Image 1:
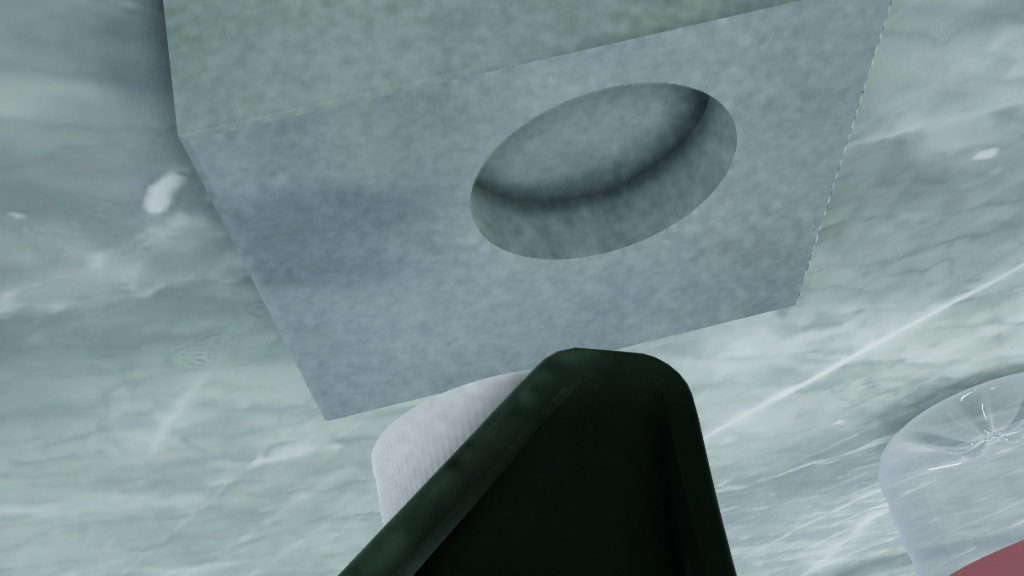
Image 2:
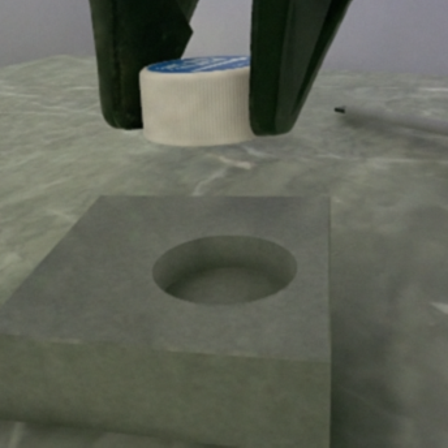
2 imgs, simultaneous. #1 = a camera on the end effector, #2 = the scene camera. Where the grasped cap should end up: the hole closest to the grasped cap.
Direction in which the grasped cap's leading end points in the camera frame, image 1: [-0.19, -0.84, 0.51]
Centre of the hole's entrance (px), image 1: (604,179)
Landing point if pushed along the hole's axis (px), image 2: (215,232)
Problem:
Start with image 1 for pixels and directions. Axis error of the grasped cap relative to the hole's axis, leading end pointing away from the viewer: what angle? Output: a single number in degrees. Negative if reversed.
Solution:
0
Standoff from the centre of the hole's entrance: 25.8 mm
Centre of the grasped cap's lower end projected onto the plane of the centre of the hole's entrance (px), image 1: (461,237)
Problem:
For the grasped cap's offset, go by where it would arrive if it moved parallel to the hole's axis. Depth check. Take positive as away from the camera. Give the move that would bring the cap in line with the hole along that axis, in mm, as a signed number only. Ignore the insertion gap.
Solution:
-2.6
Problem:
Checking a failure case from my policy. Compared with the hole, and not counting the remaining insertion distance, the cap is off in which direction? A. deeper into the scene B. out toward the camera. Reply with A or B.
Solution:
A
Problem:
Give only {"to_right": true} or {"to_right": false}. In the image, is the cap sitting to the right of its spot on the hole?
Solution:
{"to_right": false}
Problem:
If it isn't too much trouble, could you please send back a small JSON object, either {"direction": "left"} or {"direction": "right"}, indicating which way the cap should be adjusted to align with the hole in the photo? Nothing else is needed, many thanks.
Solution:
{"direction": "right"}
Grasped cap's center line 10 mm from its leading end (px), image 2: (206,85)
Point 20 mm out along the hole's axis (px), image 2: (218,180)
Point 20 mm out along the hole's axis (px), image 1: (658,328)
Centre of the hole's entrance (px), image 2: (223,266)
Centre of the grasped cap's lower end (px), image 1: (514,436)
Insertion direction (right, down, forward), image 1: [-0.24, -0.83, 0.51]
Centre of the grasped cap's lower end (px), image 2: (208,129)
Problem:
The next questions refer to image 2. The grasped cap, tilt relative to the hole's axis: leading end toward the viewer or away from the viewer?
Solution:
Toward
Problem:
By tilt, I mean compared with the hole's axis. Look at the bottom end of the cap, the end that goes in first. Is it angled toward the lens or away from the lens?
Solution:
toward
